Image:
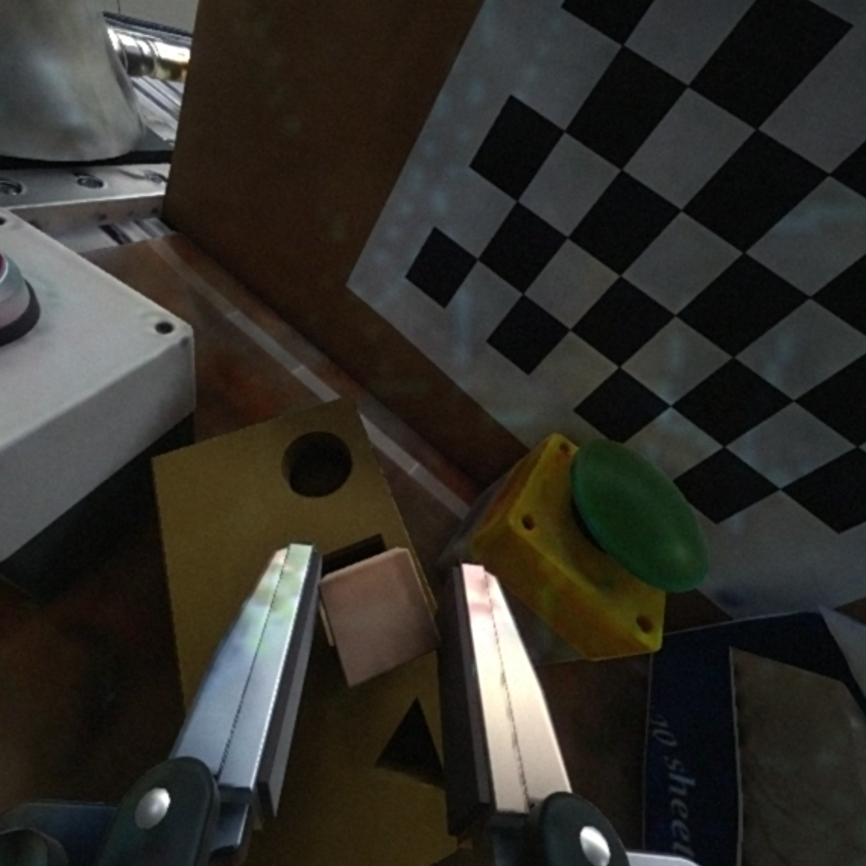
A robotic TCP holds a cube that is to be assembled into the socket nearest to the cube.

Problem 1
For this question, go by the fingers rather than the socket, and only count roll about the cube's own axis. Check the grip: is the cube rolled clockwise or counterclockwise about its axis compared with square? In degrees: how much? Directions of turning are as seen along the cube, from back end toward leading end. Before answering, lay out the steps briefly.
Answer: Across its leading end, its midline runs from (336, 616) to (411, 585)
Square in the fingers, that would run from (334, 596) to (414, 604)
So it's rolled about 26° counterclockwise
Final answer: counterclockwise, 26 deg
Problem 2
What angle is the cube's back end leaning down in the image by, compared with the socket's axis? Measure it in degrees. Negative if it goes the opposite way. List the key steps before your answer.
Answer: Leading end at (374, 600)
10 mm back along its center line: (376, 607)
If it were straight, that would be at (374, 599)
The difference has a component of 8.0 px down in the image
At about 4.99 px/mm, that's 8.0 / 4.99 = 1.6 mm
Its back end leans asin(1.6 / 10) = 9° that way, so its leading end points up in the image
Final answer: 9
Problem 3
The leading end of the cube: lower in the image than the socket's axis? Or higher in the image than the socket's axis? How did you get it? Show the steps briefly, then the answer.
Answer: Leading end at (374, 600), socket at (357, 586)
Gap along the axis ≈ 6.0 mm
Pushed straight in, it lands at (375, 600)
Its miss has a component of 14.5 px down in the image
Scale that way ≈ 4.16 px/mm
Offset = 14.5 / 4.16 = 3.5 mm
Final answer: lower
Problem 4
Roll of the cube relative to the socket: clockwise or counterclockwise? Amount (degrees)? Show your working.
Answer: Across its leading end, its midline runs from (336, 616) to (411, 585)
Matched to the socket, that would run from (336, 616) to (411, 584)
So it's rolled about 1° clockwise
Final answer: clockwise, 1 deg
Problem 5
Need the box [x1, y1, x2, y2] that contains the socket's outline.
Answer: [306, 532, 410, 647]
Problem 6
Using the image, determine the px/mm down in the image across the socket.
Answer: 4.1
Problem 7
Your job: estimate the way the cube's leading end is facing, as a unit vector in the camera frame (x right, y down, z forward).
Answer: [-0.09, 0.28, 0.96]
